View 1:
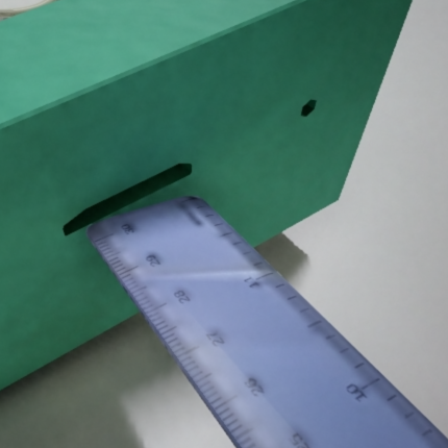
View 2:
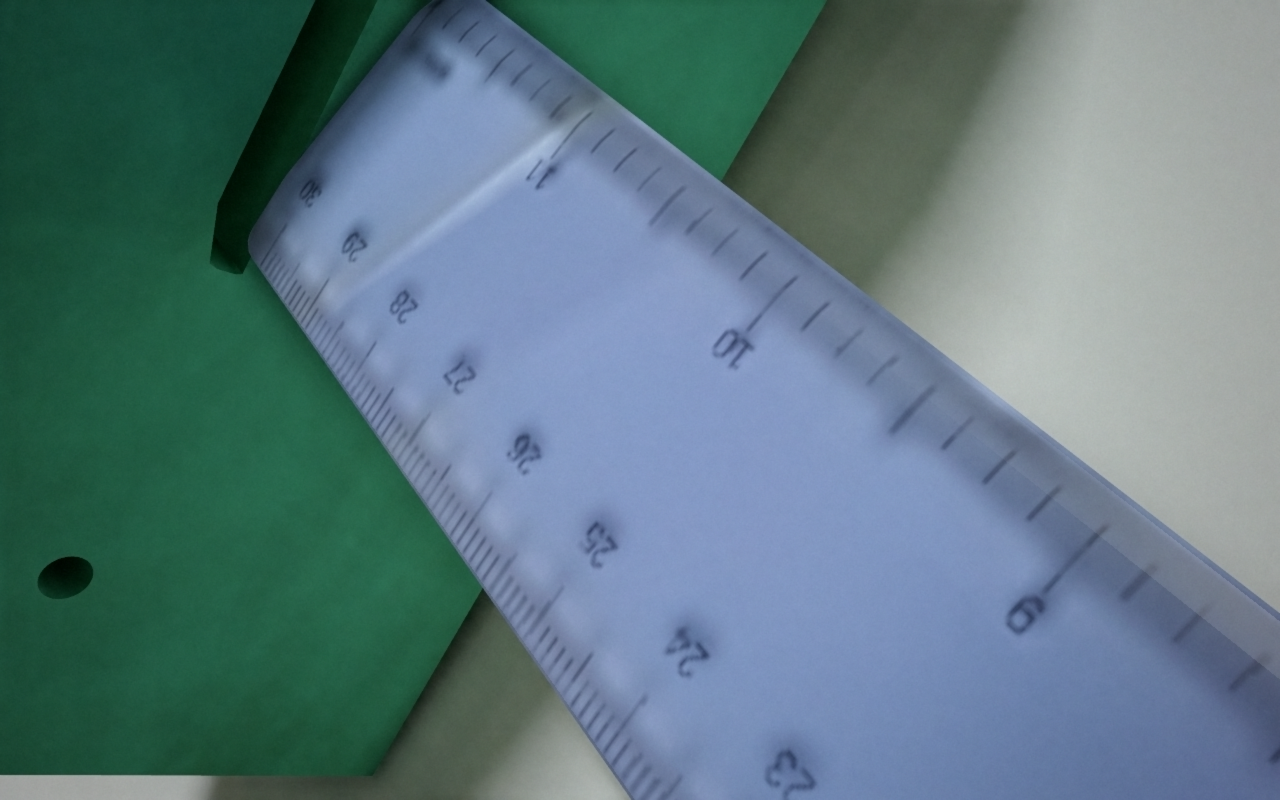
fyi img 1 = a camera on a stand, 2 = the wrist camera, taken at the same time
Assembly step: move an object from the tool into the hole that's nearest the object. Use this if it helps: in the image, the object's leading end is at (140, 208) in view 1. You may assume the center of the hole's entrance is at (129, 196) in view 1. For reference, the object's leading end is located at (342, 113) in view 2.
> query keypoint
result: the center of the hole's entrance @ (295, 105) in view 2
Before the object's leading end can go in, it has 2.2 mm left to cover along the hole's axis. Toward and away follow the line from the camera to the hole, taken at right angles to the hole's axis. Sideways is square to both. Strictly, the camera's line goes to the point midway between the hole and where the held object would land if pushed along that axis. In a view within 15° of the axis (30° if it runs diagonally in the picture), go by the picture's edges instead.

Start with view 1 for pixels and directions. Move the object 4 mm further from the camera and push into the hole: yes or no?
No. That move goes the wrong way. Roll the object 12° anticlockwise, as seen from its back end. Shift the object 4 mm nearer to the camera. Then slide it straight in.

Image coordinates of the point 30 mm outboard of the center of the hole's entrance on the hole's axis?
(212, 290)

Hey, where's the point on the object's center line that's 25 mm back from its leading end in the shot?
(206, 285)

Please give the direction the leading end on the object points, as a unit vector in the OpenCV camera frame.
[-0.47, -0.62, 0.64]

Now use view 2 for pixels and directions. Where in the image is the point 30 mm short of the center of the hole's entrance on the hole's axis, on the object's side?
(442, 258)

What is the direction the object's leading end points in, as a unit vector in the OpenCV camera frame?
[-0.51, -0.53, 0.67]

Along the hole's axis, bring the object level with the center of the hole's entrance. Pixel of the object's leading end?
(333, 103)

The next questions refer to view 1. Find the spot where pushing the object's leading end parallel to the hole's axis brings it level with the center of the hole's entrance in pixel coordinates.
(135, 203)
